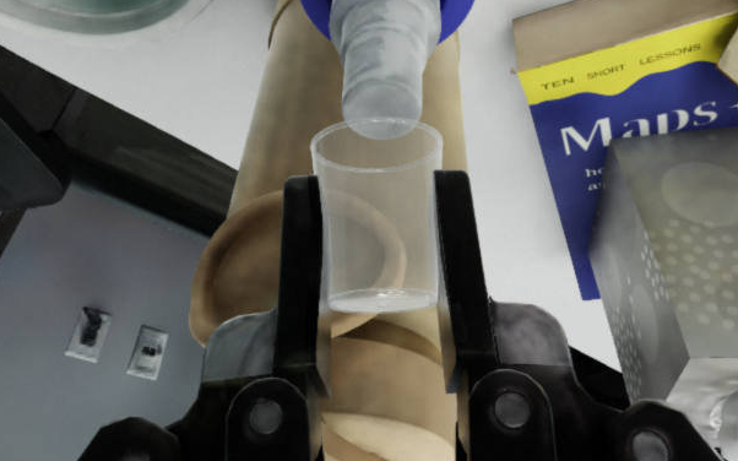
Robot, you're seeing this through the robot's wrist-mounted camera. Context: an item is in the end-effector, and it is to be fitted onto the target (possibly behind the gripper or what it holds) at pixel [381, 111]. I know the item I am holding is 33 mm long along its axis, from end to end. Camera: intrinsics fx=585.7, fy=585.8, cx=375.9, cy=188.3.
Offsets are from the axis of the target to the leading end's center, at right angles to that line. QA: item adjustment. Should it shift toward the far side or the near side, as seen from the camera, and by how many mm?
Near side, 2.7 mm

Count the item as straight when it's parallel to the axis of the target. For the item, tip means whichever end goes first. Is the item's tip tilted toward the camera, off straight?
Yes.

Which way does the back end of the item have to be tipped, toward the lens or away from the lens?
Toward the lens

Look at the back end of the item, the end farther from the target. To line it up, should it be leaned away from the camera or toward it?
Toward it

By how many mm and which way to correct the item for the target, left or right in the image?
0.7 mm right

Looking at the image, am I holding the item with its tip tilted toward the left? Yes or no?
Yes

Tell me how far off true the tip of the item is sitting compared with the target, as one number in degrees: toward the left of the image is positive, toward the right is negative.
4°
